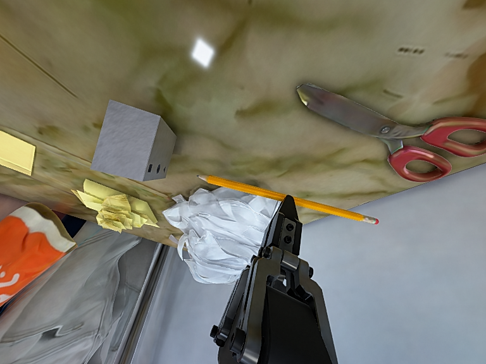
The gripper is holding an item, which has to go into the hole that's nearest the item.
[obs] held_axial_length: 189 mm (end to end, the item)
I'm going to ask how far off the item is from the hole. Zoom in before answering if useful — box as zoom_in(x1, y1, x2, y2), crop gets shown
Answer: zoom_in(140, 120, 260, 240)
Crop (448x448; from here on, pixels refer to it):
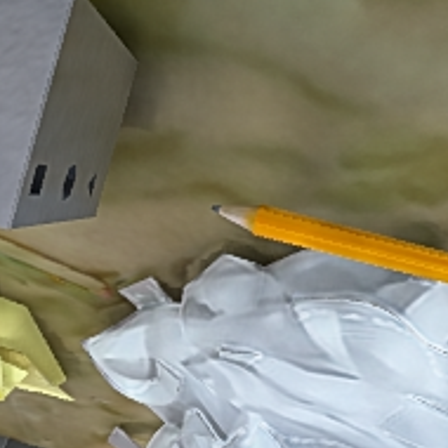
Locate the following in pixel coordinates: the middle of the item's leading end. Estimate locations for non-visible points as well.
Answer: (212, 207)
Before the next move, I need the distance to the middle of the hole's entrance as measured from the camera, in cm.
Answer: 16.2 cm
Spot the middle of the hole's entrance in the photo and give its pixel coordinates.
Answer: (69, 182)
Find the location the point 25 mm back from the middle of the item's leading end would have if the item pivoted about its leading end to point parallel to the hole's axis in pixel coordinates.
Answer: (309, 233)
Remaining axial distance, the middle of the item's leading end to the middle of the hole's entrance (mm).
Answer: 32.8 mm
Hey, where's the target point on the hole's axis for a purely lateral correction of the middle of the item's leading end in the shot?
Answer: (209, 218)
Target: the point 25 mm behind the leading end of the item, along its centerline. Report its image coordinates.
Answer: (310, 232)
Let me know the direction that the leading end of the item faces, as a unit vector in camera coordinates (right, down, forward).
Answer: [-0.96, -0.25, -0.10]
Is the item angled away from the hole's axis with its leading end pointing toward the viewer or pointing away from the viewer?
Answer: away
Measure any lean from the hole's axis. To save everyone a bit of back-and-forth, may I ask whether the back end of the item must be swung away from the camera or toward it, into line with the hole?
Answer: Away
